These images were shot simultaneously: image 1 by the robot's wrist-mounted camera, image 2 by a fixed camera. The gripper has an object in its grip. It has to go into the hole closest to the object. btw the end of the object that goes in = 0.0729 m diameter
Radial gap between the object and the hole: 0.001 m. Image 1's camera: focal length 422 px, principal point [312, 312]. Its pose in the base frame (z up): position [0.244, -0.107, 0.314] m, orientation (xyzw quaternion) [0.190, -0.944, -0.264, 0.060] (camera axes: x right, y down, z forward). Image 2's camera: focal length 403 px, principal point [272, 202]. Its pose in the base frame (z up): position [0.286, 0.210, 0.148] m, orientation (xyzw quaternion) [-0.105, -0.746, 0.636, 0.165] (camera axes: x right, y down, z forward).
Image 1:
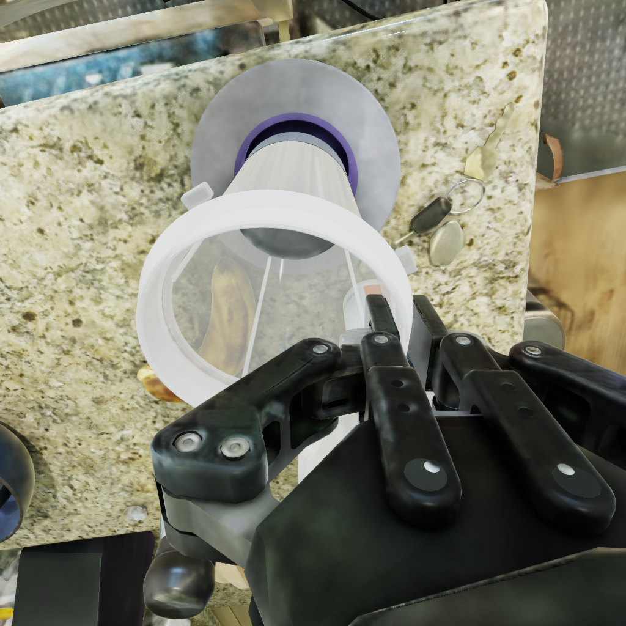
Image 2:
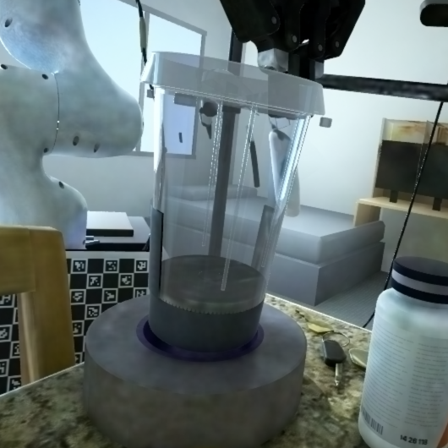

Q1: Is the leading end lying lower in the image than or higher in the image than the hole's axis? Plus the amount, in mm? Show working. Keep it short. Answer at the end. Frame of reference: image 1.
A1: Leading end at [294, 187], hole at [296, 180]
Gap along the axis ≈ 6.2 mm
Pushed straight in, it lands at [294, 185]
Its miss has a component of 4.4 px toward the bottom of the picture
Scale that way ≈ 1.5 px/mm
Offset = 4.4 / 1.5 = 2.9 mm
=> 2.9 mm lower
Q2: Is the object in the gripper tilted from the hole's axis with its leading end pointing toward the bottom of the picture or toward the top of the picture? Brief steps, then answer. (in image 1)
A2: Leading end at [294, 187]
50 mm back along its center line: [290, 219]
If it were straight, that would be at [292, 211]
The difference has a component of 8.2 px toward the bottom of the picture
At about 1.72 px/mm, that's 8.2 / 1.72 = 4.8 mm
Its tail end leans asin(4.8 / 50) = 6° that way, so its leading end points toward the top of the picture
=> up
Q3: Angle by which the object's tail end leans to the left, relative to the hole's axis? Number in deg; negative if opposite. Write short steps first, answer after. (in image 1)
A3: Leading end at [294, 187]
50 mm back along its center line: [290, 219]
If it were straight, that would be at [292, 211]
The difference has a component of 2.1 px to the left
At about 1.76 px/mm, that's 2.1 / 1.76 = 1.2 mm
Its tail end leans asin(1.2 / 50) = 1° that way, so its leading end points to the right
=> 1
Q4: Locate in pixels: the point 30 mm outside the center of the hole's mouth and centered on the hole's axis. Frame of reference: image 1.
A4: [295, 192]
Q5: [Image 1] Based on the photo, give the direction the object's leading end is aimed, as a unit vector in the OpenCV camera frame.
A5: [0.01, -0.60, 0.80]
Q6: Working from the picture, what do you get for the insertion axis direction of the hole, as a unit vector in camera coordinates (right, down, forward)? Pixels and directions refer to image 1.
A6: [-0.01, -0.52, 0.85]
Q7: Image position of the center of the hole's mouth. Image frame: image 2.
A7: [201, 328]
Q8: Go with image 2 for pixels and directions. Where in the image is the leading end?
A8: [204, 321]
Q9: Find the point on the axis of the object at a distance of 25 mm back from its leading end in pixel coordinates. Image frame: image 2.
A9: [209, 286]
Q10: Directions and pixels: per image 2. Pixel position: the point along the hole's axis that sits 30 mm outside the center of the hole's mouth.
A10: [206, 285]
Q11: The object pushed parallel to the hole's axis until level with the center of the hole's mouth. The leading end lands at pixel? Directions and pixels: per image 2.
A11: [203, 330]
